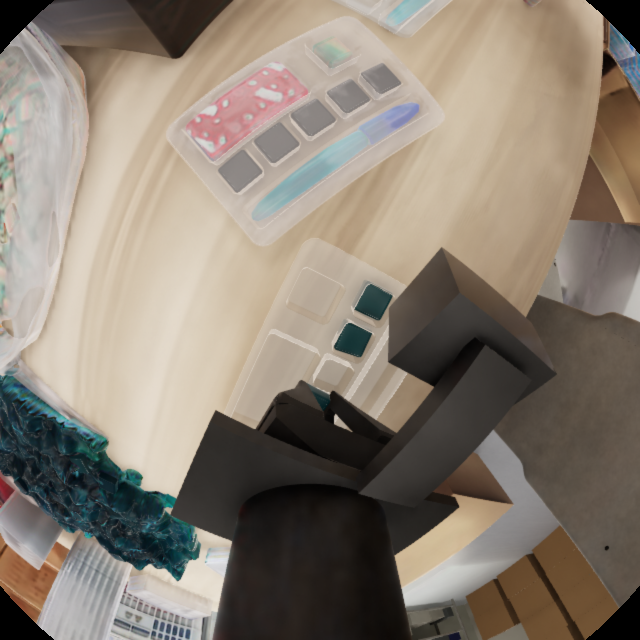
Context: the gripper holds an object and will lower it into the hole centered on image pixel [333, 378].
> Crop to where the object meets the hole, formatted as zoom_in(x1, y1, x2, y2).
zoom_in(240, 320, 380, 460)
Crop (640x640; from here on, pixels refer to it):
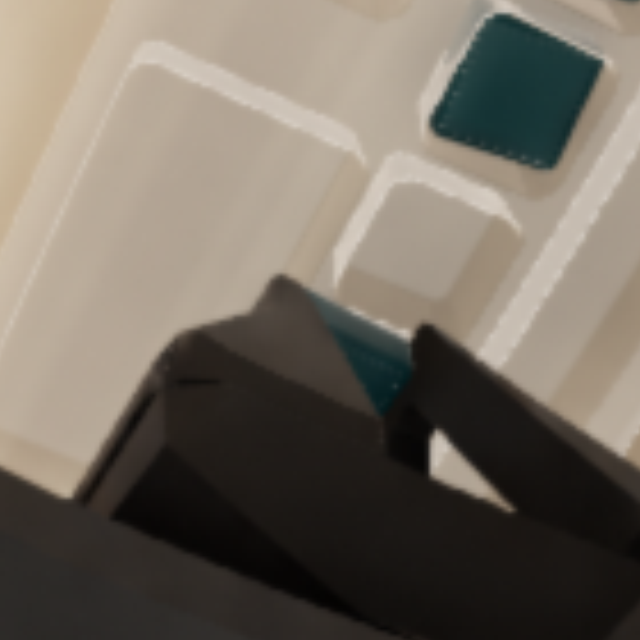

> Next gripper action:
Tilt the object's rear end 5° right, pivoting on its leading end. Twist it 3° counterclockwise, as seen from its rear end. Move the object 18 mm right and 11 mm closer to the camera. Then push it straight in.
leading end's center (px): (321, 358)
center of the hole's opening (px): (427, 266)
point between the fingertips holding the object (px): (337, 334)
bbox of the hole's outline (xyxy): [323, 171, 531, 353]
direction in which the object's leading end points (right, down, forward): [0.00, -0.29, 0.96]
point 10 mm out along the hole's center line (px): (436, 300)
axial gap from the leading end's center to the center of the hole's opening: 4 mm
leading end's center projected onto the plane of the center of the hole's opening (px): (320, 345)
